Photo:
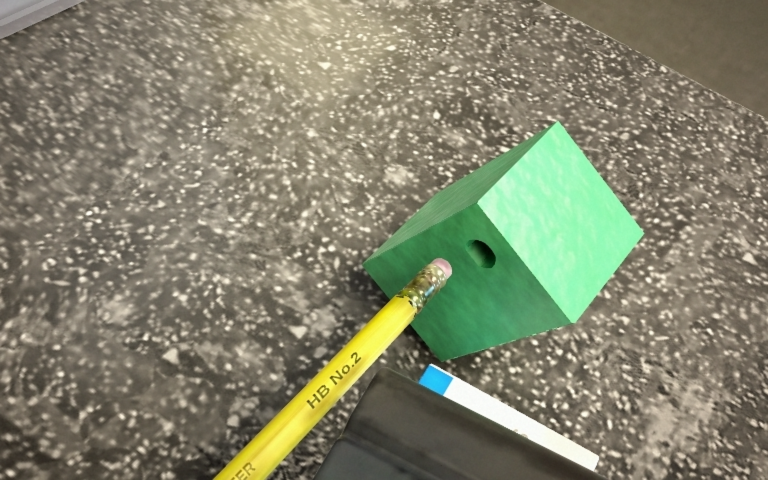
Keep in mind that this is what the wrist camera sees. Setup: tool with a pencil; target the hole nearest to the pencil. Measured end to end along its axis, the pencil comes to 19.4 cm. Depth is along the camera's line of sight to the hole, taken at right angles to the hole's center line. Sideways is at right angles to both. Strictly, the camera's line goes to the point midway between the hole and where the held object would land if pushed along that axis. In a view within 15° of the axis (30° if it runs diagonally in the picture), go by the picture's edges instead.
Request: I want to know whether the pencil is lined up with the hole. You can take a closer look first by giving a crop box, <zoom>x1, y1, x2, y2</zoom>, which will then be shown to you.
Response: <zoom>340, 200, 510, 370</zoom>
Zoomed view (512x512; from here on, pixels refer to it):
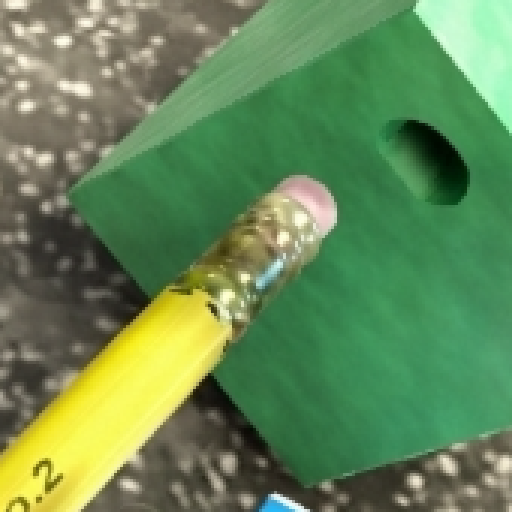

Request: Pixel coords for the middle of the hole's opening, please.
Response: (423, 162)

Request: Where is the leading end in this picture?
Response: (310, 201)

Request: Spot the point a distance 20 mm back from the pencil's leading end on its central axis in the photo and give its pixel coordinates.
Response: (194, 321)

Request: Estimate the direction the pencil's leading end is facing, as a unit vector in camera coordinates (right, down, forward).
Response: [0.54, -0.49, 0.68]

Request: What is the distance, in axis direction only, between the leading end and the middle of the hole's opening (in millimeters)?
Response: 7

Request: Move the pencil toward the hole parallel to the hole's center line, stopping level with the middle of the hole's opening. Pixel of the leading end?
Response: (355, 154)

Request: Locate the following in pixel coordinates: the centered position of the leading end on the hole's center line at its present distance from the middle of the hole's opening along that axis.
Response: (378, 210)

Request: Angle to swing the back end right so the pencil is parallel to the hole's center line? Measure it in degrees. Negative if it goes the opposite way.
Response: 0

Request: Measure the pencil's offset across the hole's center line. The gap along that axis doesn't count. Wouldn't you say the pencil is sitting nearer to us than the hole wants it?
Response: No

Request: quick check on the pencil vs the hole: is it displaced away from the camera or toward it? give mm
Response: away from the camera, 6 mm

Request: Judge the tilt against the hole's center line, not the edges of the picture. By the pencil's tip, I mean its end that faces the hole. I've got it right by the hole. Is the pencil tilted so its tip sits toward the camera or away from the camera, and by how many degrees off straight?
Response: Tip away from the camera, 10°

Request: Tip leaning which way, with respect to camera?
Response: Away from the camera.
